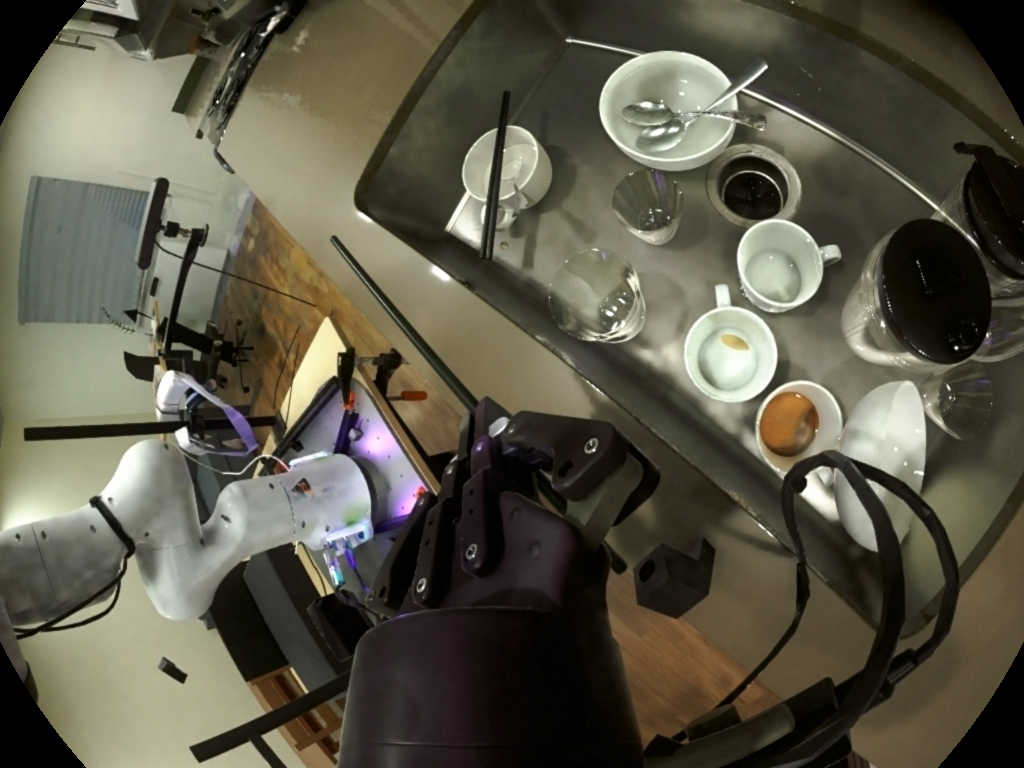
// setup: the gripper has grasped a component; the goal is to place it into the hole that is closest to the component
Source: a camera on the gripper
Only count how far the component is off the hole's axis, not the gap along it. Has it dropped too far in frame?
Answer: Yes
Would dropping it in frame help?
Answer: No
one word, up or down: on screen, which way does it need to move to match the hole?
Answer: up
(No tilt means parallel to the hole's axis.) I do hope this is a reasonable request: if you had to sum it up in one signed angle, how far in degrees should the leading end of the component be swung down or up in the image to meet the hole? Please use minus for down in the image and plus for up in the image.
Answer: +18.7°
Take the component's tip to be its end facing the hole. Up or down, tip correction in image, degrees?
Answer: Up 18.7°
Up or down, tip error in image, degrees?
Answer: Down 18.7°
